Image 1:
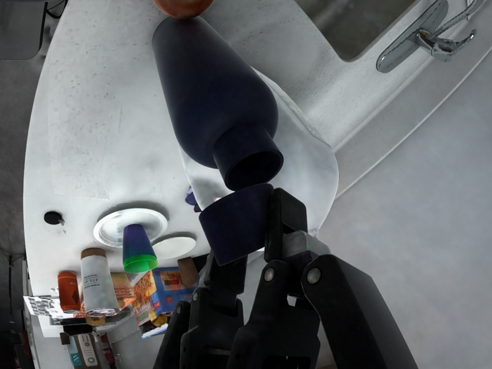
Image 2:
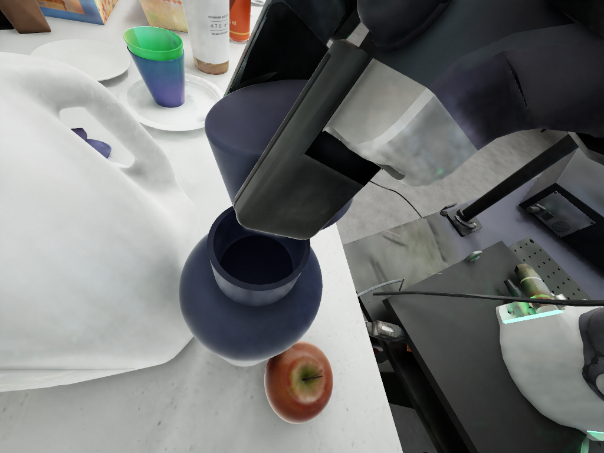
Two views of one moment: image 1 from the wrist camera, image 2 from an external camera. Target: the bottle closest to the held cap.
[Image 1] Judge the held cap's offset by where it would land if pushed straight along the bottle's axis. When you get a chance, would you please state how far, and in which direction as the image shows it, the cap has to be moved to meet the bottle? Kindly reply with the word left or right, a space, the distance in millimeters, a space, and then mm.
right 17 mm
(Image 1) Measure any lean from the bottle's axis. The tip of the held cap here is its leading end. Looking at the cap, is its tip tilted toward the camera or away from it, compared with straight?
toward
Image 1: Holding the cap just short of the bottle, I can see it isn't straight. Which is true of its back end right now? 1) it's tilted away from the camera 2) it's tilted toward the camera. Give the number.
1
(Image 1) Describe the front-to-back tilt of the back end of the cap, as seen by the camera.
Leaning away from the camera
